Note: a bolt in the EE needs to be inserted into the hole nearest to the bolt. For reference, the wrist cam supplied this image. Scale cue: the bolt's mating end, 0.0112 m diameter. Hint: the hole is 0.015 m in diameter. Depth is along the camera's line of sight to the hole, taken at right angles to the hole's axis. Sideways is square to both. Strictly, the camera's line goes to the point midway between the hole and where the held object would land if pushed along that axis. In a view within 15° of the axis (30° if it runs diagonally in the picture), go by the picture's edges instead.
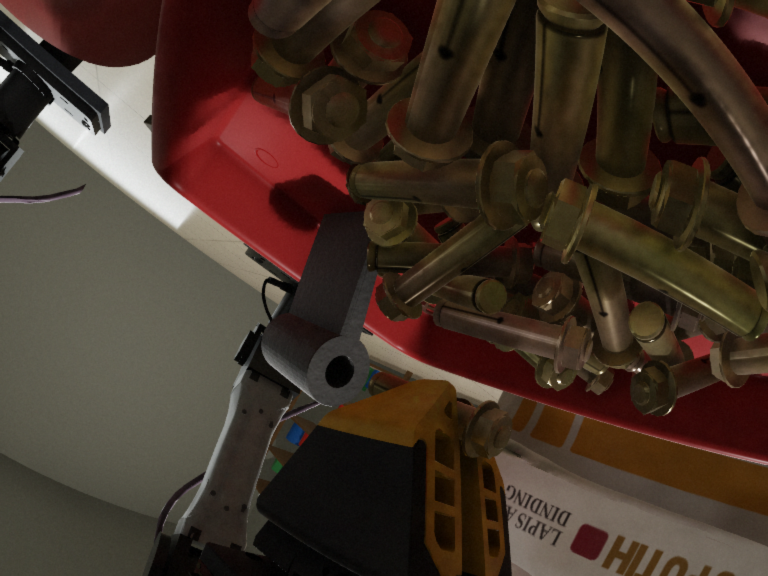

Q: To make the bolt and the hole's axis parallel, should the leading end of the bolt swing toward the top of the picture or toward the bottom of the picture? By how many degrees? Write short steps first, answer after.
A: Leading end at (378, 384)
50 mm back along its center line: (478, 427)
If it were straight, that would be at (477, 432)
The difference has a component of 4.6 px toward the top of the picture
At about 3.18 px/mm, that's 4.6 / 3.18 = 1.4 mm
Its tail end leans asin(1.4 / 50) = 2° that way, so its leading end points toward the bottom of the picture
=> 2° up

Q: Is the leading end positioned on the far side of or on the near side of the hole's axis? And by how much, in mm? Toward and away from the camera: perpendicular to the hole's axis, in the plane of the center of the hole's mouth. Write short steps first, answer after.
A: Leading end at (378, 384), hole at (340, 371)
Gap along the axis ≈ 20.4 mm
Pushed straight in, it lands at (349, 369)
Its miss has a component of 7.1 px to the far side
Scale that way ≈ 1.77 px/mm
Offset = 7.1 / 1.77 = 4.0 mm
=> 4.0 mm to the far side

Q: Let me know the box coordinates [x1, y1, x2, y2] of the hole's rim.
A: [325, 355, 354, 388]

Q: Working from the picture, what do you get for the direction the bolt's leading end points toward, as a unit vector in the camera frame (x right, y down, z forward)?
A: [-0.63, -0.09, 0.77]

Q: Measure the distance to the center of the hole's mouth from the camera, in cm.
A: 16.2 cm

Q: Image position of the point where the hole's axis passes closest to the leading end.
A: (368, 387)
